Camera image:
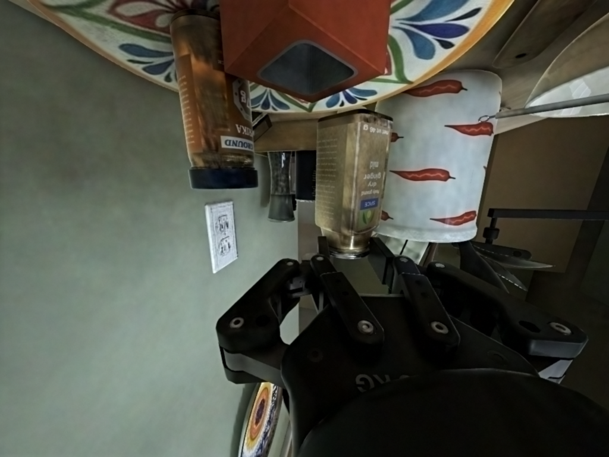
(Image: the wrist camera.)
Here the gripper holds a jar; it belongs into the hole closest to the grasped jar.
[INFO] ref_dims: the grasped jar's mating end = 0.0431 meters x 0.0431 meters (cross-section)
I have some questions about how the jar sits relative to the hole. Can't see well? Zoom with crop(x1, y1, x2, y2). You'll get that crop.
crop(160, 0, 490, 330)
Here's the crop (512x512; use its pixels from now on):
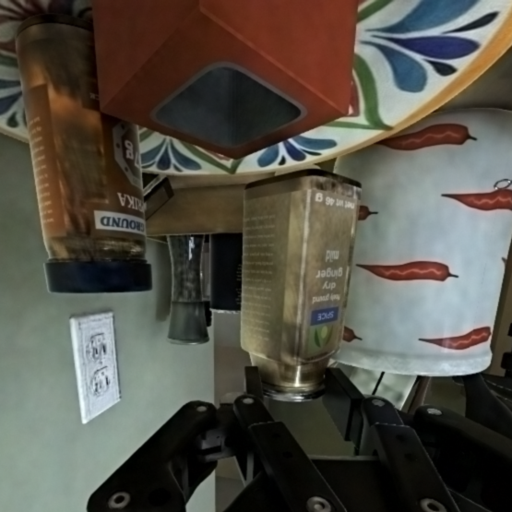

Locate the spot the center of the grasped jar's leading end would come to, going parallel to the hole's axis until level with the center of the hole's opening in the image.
(305, 137)

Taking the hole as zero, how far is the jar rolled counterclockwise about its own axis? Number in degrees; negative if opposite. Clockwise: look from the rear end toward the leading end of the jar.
1

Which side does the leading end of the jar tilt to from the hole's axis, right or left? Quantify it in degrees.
Right, 1 degree

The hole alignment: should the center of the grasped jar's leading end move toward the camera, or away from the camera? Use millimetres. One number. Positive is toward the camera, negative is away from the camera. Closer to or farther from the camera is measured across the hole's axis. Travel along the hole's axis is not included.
23

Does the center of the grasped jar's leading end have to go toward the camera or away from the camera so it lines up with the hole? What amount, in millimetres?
Toward, 23 mm

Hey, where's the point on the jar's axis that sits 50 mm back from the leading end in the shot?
(294, 290)

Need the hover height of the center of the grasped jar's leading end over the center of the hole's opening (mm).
19 mm

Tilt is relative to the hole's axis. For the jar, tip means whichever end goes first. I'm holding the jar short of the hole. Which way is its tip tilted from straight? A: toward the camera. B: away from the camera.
A

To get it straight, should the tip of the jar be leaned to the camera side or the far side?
Lean it 4° to the far side.

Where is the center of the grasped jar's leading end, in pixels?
(302, 183)

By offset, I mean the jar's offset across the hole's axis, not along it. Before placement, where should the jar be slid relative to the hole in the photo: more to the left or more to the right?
It should be slid more to the left.

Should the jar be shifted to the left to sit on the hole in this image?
Yes
